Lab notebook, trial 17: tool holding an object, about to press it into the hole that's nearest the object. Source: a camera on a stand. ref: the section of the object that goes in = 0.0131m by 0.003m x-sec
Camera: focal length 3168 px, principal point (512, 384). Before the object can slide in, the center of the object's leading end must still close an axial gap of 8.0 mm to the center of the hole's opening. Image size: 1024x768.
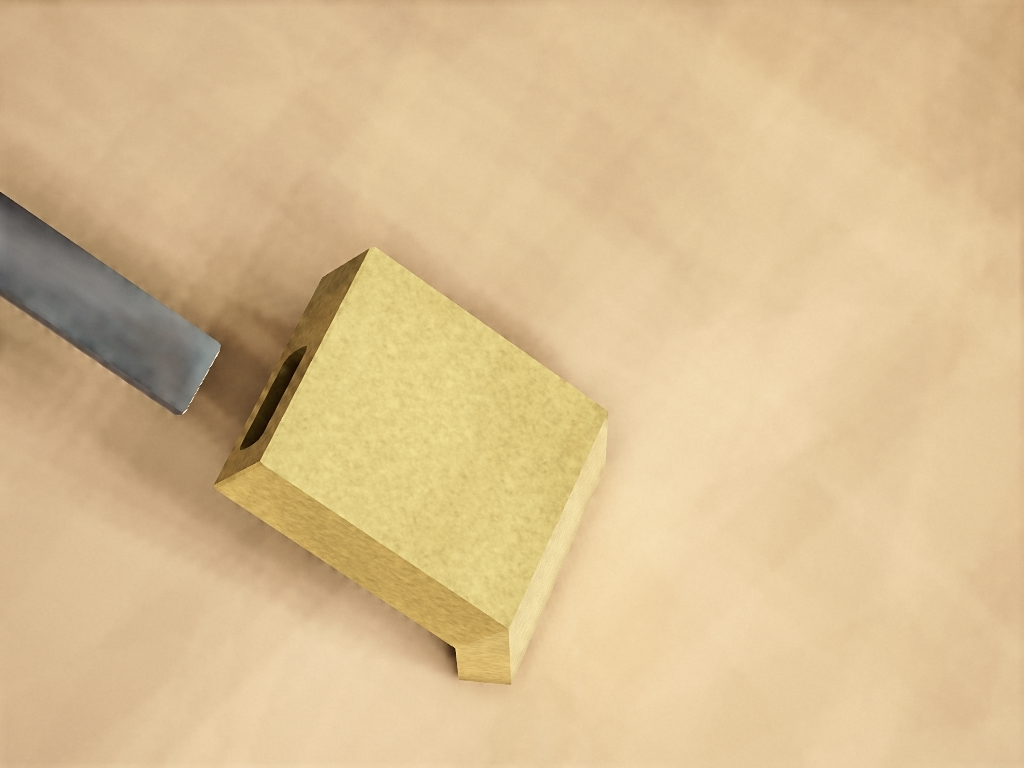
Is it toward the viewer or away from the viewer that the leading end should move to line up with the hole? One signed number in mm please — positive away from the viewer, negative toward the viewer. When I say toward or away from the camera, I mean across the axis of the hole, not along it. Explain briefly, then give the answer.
Leading end at (201, 381), hole at (273, 397)
Gap along the axis ≈ 8.0 mm
Pushed straight in, it lands at (245, 411)
Its miss has a component of 15.2 px away from the viewer
Scale that way ≈ 1.66 px/mm
Offset = 15.2 / 1.66 = 9.2 mm
=> -9.2
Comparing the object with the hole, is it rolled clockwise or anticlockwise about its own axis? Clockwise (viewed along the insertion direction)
clockwise
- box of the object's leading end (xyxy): [177, 343, 225, 420]
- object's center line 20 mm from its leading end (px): (89, 305)
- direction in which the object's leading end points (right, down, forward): [0.78, 0.55, 0.31]
